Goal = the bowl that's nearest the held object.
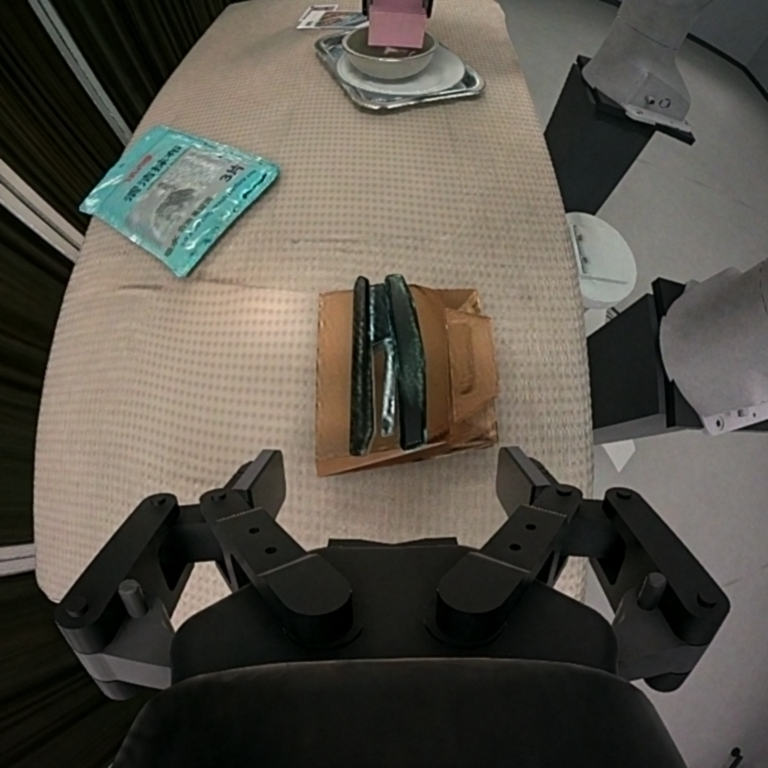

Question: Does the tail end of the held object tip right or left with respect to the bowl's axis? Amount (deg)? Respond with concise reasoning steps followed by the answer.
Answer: Bottom at (394, 36)
50 mm back along its center line: (396, 7)
If it were straight, that would be at (394, 7)
The difference has a component of 2.1 px right
At about 0.76 px/mm, that's 2.1 / 0.76 = 2.8 mm
Its tail end leans asin(2.8 / 50) = 3° that way, so its bottom points left
=> right, 3 deg
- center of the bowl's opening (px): (390, 39)
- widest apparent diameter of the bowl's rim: 88 px
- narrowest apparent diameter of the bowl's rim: 34 px
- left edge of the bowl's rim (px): (345, 40)
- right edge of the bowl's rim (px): (434, 41)
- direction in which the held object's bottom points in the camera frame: [-0.05, 0.20, 0.98]
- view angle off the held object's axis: 64 deg
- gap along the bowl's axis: 5.6 mm
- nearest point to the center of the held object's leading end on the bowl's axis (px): (390, 36)
